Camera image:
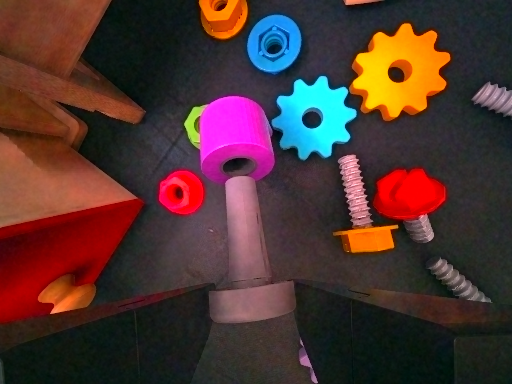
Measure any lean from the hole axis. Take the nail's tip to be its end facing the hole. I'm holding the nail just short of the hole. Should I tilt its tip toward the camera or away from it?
Away from the camera.
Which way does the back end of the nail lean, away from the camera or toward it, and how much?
Away from the camera, 5 degrees.
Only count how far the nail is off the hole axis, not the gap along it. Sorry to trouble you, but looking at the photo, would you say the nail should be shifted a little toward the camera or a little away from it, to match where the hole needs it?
toward
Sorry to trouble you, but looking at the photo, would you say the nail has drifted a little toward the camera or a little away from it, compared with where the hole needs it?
away
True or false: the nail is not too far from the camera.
False
